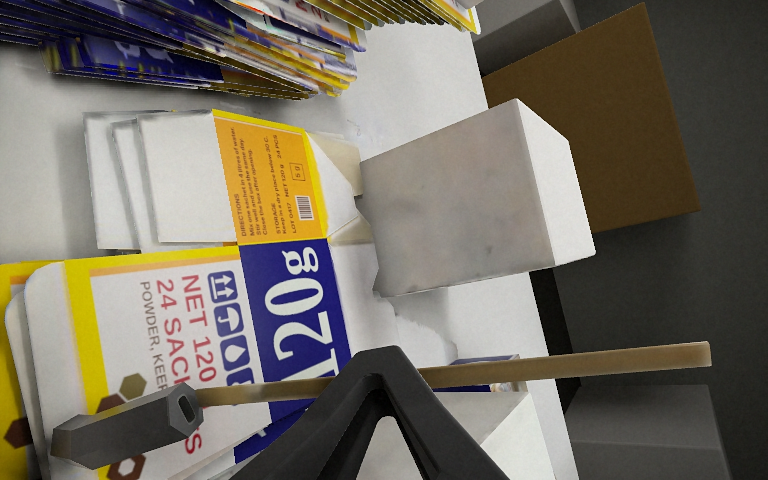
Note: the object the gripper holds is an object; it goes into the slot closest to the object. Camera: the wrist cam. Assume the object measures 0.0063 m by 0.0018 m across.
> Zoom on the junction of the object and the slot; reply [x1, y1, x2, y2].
[170, 340, 280, 450]
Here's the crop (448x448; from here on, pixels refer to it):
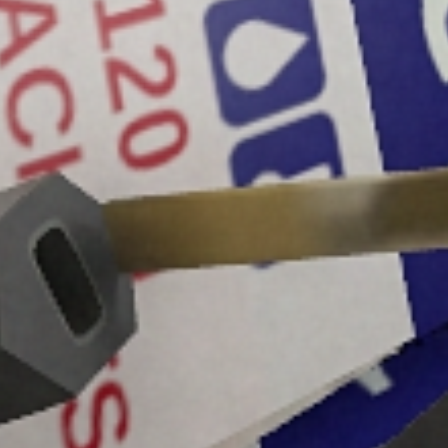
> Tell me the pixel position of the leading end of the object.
(117, 236)
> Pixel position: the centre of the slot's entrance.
(67, 281)
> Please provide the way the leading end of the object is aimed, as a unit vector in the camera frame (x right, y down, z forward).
[-0.96, 0.16, 0.24]
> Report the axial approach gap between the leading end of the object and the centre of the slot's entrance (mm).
2.3
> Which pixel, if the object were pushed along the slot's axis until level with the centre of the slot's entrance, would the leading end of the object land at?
(94, 244)
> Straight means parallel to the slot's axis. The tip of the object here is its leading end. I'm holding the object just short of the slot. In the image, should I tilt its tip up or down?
Down
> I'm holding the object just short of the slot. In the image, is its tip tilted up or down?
Up
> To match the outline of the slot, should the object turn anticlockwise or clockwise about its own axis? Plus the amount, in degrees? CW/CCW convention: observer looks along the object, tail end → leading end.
1° anticlockwise
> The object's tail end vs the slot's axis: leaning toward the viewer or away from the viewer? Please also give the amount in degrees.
1° toward
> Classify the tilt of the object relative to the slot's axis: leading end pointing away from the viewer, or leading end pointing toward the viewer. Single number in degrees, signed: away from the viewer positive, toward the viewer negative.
1
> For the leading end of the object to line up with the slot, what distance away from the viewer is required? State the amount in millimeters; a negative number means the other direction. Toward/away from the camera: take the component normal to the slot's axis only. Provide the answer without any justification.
-3.8
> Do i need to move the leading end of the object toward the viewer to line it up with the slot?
yes
